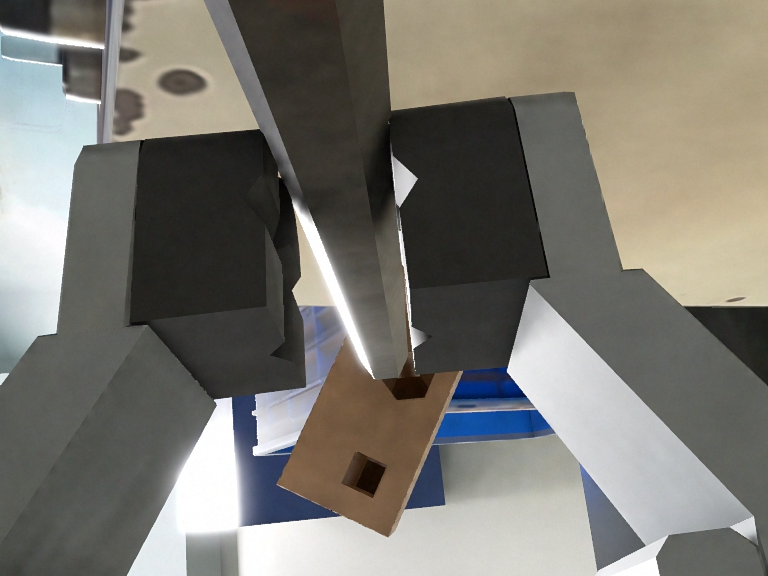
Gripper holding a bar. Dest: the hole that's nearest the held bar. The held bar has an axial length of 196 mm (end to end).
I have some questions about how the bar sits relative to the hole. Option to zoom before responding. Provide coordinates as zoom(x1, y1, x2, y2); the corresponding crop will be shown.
zoom(300, 290, 460, 450)
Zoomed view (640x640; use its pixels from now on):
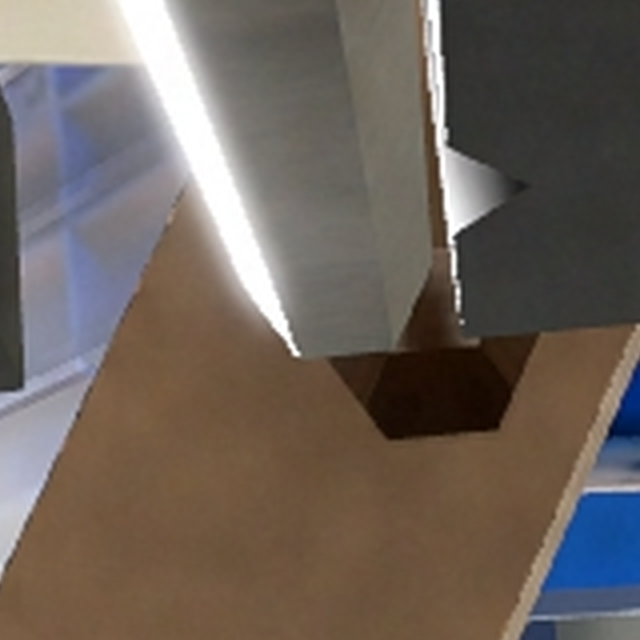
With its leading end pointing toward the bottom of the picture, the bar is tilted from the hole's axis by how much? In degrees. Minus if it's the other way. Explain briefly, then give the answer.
Leading end at (338, 273)
50 mm back along its center line: (283, 54)
If it were straight, that would be at (269, 36)
The difference has a component of 17.8 px toward the bottom of the picture
At about 25.44 px/mm, that's 17.8 / 25.44 = 0.7 mm
Its tail end leans asin(0.7 / 50) = 1° that way, so its leading end points toward the top of the picture
Answer: -1
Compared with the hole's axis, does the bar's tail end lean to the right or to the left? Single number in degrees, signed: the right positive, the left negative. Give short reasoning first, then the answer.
Leading end at (338, 273)
50 mm back along its center line: (283, 54)
If it were straight, that would be at (269, 36)
The difference has a component of 14.8 px to the right
At about 26.22 px/mm, that's 14.8 / 26.22 = 0.6 mm
Its tail end leans asin(0.6 / 50) = 1° that way, so its leading end points to the left
Answer: 1
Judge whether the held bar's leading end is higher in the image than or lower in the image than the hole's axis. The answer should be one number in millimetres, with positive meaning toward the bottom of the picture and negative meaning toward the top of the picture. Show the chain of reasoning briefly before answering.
Leading end at (338, 273), hole at (431, 342)
Gap along the axis ≈ 13.8 mm
Pushed straight in, it lands at (351, 316)
Its miss has a component of 26.9 px toward the top of the picture
Scale that way ≈ 17.1 px/mm
Offset = 26.9 / 17.1 = 1.6 mm
Answer: -1.6
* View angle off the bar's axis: 10 degrees
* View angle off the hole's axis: 9 degrees
